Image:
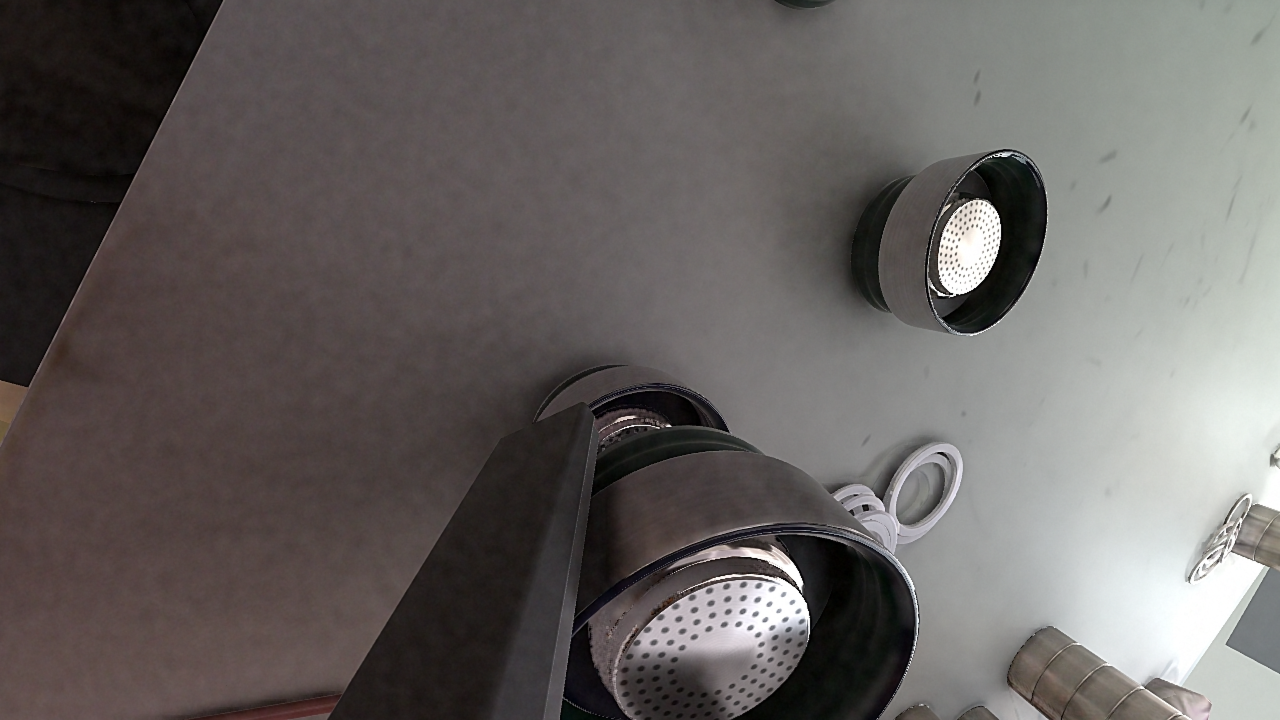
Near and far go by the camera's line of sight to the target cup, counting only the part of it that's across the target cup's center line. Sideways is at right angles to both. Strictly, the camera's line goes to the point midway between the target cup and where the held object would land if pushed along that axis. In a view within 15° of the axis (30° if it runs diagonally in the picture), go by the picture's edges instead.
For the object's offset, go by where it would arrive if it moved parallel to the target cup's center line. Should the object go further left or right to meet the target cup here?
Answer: right
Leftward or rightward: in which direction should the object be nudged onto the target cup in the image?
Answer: Rightward
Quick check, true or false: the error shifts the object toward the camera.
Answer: True
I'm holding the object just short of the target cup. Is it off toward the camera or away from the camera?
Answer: It's off toward the camera.
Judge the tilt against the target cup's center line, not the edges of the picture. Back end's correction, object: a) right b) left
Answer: a
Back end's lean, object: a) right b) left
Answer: b
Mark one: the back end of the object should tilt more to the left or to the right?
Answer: right
